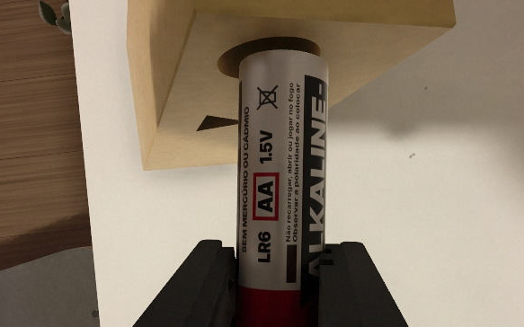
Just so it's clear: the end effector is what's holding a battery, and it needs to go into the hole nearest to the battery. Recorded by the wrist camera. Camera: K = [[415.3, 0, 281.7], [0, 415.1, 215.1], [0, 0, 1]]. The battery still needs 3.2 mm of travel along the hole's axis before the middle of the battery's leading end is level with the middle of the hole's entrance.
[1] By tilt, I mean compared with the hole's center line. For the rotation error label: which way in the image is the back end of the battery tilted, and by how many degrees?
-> Left, 9°

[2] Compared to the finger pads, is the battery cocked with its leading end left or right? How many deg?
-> 0°

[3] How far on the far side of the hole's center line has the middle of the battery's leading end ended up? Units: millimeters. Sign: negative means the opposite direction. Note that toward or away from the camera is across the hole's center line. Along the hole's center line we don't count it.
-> -6.0
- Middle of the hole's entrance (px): [268, 60]
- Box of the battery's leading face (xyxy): [239, 46, 328, 78]
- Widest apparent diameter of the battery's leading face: 89 px
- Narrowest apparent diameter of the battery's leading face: 32 px
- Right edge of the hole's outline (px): [320, 52]
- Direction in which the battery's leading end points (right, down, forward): [0.02, -1.00, -0.01]
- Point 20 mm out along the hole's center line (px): [284, 175]
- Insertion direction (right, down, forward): [-0.14, -0.99, 0.01]
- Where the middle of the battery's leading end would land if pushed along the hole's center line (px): [281, 43]
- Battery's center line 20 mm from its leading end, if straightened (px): [301, 189]
